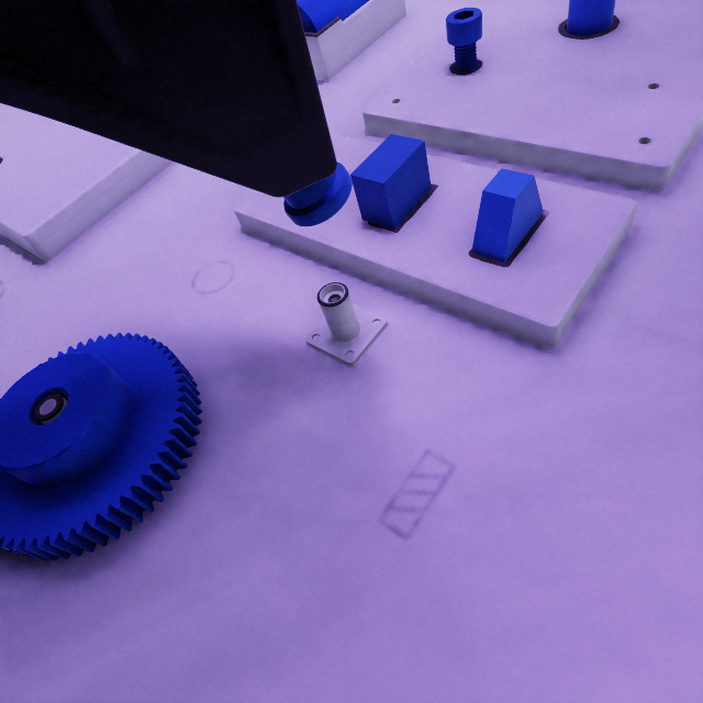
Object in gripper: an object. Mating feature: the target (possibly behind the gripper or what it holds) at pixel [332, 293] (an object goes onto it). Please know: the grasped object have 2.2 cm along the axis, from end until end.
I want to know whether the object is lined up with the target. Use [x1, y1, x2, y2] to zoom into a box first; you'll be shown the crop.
[200, 120, 450, 370]
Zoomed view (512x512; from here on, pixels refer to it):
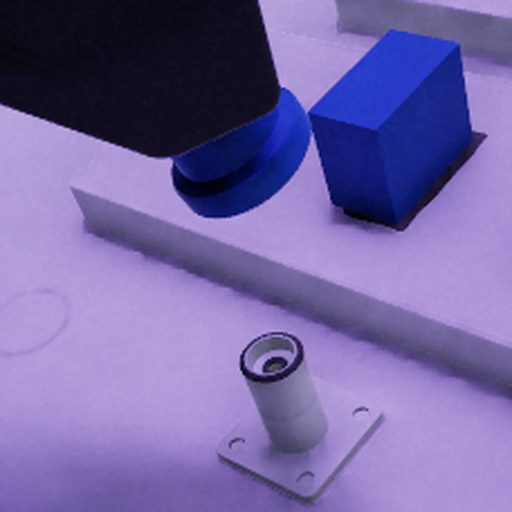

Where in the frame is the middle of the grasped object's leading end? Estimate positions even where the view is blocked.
(249,163)

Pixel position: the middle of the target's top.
(270,354)

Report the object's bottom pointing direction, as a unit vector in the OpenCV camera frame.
[0.49, 0.48, 0.73]

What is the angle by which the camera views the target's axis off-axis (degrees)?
46

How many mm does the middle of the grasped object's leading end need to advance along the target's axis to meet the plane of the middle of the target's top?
31.2 mm

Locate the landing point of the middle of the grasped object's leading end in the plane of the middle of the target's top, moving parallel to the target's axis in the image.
(318,373)

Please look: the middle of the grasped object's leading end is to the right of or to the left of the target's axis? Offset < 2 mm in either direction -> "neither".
Right

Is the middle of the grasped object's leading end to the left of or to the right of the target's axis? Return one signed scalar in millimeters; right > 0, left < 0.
+4.8

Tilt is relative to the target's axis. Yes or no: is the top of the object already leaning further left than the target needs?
yes

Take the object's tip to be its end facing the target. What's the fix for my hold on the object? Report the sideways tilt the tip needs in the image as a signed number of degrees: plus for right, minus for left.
-17°

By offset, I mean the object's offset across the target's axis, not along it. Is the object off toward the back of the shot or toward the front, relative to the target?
Toward the front

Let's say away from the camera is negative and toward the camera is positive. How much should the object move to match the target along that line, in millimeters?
-5.8 mm
